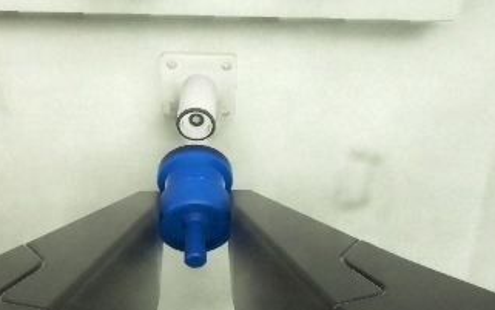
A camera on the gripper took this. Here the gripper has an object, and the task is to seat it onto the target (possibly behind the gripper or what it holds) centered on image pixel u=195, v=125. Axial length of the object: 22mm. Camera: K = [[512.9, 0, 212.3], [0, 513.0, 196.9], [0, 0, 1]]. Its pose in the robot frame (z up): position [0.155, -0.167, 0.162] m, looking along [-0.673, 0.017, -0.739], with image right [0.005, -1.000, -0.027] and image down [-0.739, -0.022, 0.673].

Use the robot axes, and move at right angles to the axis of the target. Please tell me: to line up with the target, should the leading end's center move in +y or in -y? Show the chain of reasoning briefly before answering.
Move right ≈ -0.6 mm, along [-0.09, -1.00, 0.00]
Move away from the camera ≈ -0.4 mm, along [-1.00, 0.09, 0.00]
y: -0.6 × -1.0 + -0.4 × 0.09 = 0.6 mm
=> +y

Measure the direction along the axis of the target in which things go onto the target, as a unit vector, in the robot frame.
[0.00, 0.00, -1.00]

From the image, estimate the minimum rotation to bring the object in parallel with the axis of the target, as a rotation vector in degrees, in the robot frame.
[-3, 1, 0]

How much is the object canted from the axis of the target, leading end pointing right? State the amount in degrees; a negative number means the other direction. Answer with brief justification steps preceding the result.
Leading end at [195, 172]
20 mm back along its center line: [195, 251]
If it were straight, that would be at [188, 250]
The difference has a component of 6.9 px right
At about 6.13 px/mm, that's 6.9 / 6.13 = 1.1 mm
Its tail end leans asin(1.1 / 20) = 3° that way, so its leading end points left
=> -3
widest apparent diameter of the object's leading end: 75 px
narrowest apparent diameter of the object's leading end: 57 px
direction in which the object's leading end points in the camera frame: [-0.03, -0.68, 0.73]
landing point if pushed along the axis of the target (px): [198, 127]
